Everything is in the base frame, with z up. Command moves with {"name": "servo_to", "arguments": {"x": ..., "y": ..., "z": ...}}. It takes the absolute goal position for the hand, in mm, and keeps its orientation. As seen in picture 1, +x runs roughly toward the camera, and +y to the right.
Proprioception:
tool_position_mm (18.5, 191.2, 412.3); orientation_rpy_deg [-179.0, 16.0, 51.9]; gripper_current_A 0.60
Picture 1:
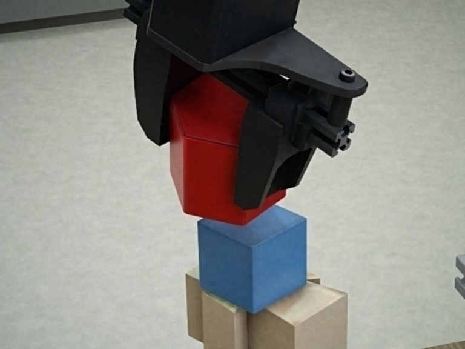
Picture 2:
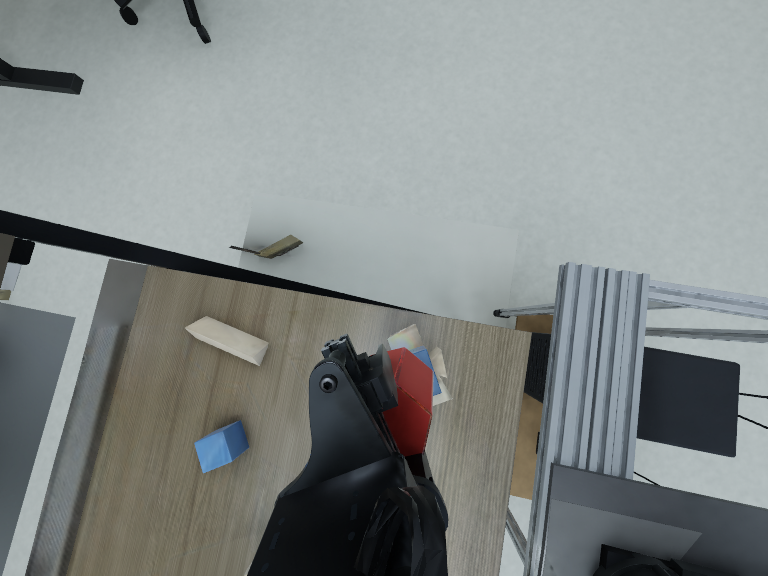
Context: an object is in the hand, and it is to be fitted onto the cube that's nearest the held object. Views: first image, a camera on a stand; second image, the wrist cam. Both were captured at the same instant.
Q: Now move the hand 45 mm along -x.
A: {"name": "servo_to", "arguments": {"x": -26.5, "y": 191.2, "z": 412.3}}

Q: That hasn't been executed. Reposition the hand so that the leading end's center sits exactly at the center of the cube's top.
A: {"name": "servo_to", "arguments": {"x": 15.7, "y": 199.9, "z": 395.6}}
